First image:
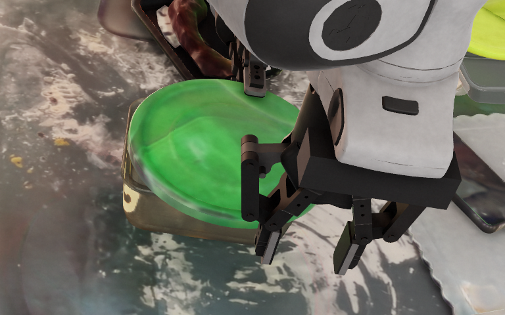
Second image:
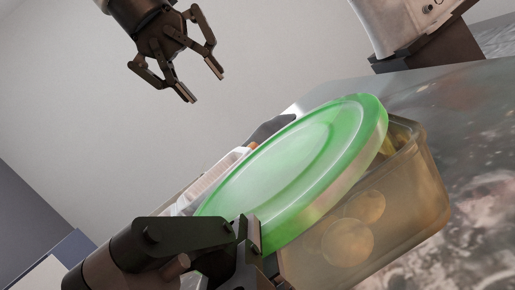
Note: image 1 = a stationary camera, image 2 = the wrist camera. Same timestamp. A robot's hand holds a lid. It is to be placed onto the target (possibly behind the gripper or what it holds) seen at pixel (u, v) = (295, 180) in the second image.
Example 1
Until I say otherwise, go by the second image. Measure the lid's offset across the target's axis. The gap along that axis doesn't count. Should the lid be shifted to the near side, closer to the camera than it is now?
Yes

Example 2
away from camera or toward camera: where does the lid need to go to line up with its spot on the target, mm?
toward camera, 10 mm

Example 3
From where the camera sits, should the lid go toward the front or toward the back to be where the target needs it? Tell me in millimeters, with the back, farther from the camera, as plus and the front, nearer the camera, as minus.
-10 mm

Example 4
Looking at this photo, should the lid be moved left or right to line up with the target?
It should be moved right.

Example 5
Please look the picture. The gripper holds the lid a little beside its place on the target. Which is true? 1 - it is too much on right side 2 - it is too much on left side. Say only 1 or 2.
2

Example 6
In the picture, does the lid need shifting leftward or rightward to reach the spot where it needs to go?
It needs shifting rightward.
